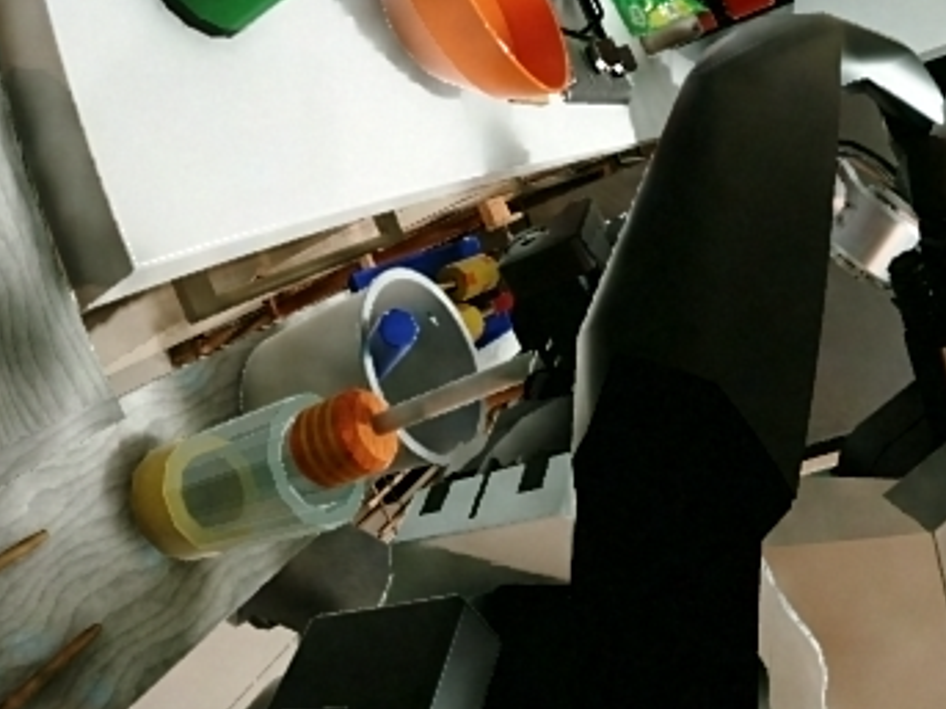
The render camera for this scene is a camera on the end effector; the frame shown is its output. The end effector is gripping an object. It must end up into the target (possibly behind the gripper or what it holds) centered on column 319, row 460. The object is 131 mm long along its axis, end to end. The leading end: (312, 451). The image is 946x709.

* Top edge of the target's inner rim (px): (304, 410)
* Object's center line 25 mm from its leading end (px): (374, 426)
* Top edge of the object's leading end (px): (300, 416)
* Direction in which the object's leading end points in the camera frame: [-0.89, 0.36, 0.28]
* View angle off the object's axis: 52.7 deg
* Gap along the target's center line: 11.9 mm
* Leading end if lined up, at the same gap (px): (344, 452)
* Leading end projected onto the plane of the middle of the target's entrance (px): (287, 458)
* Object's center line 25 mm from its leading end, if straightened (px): (370, 432)

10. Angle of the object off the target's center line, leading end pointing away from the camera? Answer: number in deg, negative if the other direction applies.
-6.6

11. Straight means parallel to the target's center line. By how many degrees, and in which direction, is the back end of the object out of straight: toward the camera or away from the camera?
6.6°, away from the camera

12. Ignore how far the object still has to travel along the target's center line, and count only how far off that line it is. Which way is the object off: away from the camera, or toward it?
toward

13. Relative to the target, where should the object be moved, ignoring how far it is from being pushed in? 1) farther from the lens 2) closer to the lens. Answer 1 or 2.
1

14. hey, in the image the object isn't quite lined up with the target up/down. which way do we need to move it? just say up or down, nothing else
down
